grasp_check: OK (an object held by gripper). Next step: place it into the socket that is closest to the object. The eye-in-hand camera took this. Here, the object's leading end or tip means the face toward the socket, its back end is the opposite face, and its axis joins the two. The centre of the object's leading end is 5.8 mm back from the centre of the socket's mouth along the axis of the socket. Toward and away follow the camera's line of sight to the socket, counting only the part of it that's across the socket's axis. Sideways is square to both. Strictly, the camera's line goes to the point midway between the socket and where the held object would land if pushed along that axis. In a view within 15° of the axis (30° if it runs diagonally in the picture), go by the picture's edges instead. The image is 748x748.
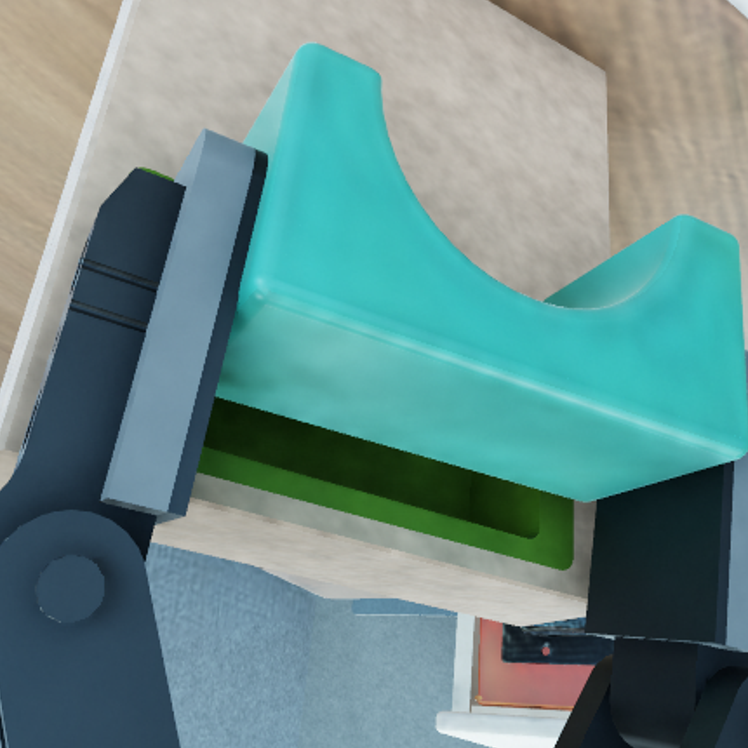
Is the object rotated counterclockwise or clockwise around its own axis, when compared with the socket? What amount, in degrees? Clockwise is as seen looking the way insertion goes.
0°

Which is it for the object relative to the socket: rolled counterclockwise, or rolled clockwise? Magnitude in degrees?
0°

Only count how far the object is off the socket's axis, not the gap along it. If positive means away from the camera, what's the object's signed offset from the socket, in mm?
+4.7 mm

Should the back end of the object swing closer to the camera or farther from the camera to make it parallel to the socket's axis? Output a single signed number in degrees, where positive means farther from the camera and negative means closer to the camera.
5
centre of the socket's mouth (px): (366, 380)
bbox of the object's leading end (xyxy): [169, 177, 591, 506]
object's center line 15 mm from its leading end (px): (471, 306)
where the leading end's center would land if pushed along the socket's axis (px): (388, 364)
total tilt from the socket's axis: 5°
